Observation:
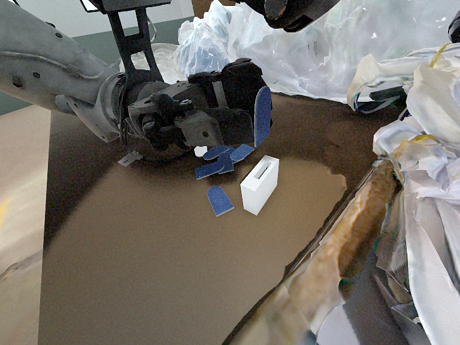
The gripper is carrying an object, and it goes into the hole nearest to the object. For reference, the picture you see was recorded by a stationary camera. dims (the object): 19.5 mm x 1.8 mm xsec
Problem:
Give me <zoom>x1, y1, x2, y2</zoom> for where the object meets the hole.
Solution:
<zoom>190, 40, 350, 200</zoom>
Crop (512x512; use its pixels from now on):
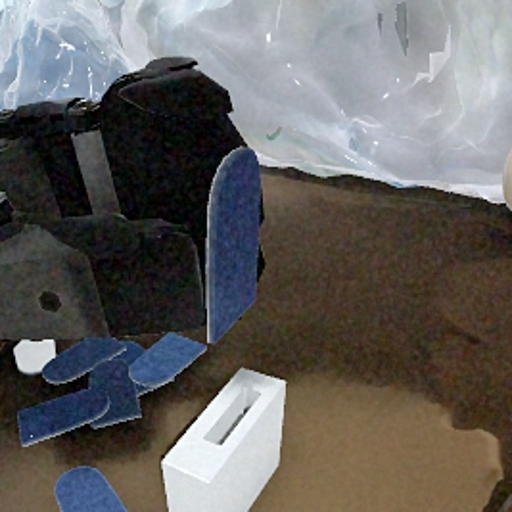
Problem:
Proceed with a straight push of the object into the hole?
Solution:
Yes. It's lined up and straight, so guide it straight in.
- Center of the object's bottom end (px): [232, 321]
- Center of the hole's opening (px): [233, 415]
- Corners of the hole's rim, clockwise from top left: [244, 387], [262, 393], [220, 446], [202, 438]
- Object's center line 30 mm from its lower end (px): [235, 190]
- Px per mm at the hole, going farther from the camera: 2.6
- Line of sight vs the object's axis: 54.6°
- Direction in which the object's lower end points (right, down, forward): [0.13, 0.69, 0.71]
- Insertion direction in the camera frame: [0.14, 0.71, 0.69]
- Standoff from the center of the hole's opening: 30.3 mm
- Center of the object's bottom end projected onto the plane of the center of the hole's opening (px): [232, 415]
